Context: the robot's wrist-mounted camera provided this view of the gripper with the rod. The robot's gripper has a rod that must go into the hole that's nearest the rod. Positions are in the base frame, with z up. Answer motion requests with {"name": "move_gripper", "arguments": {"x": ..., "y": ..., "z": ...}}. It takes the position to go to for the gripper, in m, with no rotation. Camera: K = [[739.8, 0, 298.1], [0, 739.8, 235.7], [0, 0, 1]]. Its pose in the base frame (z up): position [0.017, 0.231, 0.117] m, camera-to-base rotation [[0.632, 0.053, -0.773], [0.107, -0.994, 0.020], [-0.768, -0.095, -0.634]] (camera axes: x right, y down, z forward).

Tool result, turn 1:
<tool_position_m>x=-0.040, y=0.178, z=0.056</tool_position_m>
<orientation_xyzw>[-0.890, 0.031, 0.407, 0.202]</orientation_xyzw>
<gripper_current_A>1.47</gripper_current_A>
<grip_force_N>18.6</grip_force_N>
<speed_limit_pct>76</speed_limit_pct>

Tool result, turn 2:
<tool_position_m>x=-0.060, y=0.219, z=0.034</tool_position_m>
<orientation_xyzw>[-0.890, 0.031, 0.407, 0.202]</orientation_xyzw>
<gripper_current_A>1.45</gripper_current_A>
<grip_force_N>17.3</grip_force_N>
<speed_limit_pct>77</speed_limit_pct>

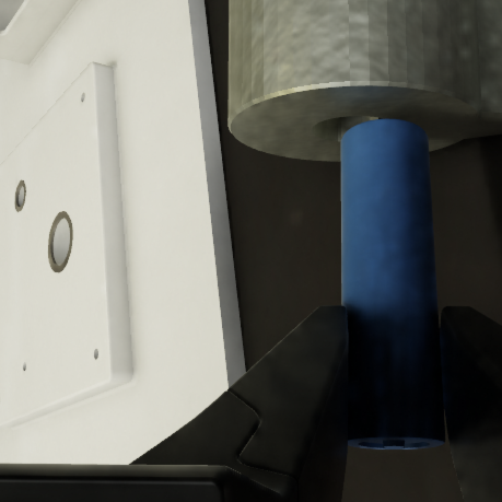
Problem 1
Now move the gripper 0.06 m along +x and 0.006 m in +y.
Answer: {"name": "move_gripper", "arguments": {"x": 0.000, "y": 0.225, "z": 0.034}}
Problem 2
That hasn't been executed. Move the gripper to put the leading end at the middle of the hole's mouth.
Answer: {"name": "move_gripper", "arguments": {"x": -0.069, "y": 0.221, "z": 0.032}}
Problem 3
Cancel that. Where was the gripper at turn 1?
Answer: x=-0.040, y=0.178, z=0.056
